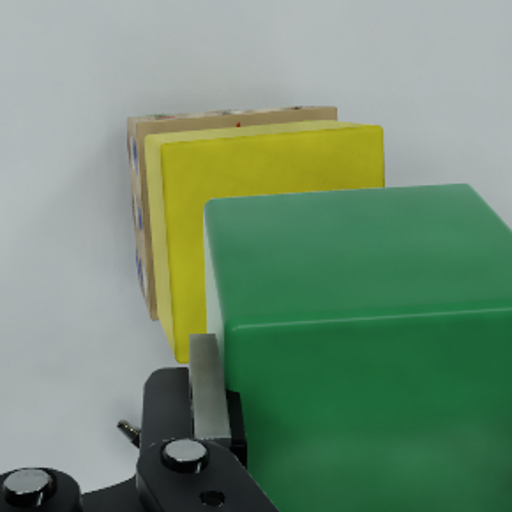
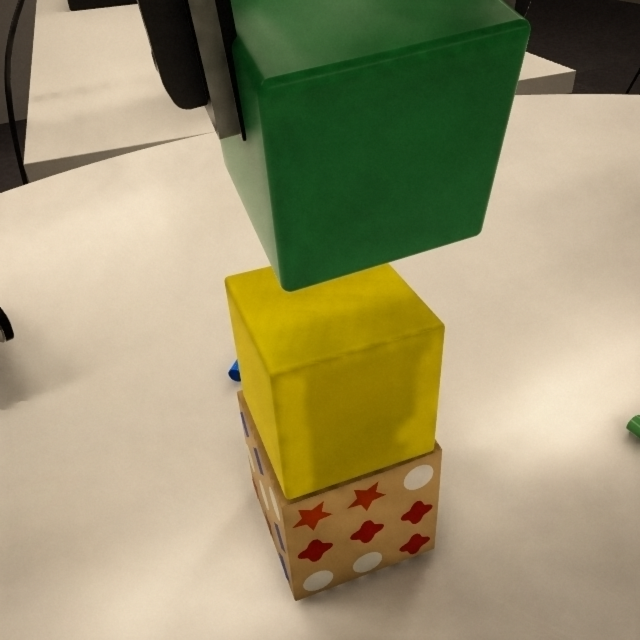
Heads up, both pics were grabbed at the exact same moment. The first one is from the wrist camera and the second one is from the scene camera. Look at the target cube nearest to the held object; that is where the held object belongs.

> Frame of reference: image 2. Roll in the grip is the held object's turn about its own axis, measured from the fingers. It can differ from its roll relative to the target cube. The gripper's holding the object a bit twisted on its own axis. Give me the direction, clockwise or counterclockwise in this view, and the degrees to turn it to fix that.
Clockwise, 2°
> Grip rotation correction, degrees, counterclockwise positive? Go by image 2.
-2°
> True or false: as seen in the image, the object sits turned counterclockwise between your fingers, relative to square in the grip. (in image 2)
True
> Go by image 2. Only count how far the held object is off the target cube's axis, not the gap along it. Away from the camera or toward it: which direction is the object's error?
Toward the camera.
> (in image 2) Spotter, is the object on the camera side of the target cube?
Yes
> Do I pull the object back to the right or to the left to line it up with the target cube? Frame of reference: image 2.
left
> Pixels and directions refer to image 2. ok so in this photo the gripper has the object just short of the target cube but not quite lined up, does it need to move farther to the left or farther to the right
farther to the left
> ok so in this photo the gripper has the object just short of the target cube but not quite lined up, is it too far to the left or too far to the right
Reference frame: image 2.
too far to the right
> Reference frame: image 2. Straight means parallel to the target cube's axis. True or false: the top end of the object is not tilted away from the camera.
True
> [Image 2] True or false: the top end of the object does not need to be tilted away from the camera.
False
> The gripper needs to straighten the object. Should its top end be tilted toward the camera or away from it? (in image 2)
away
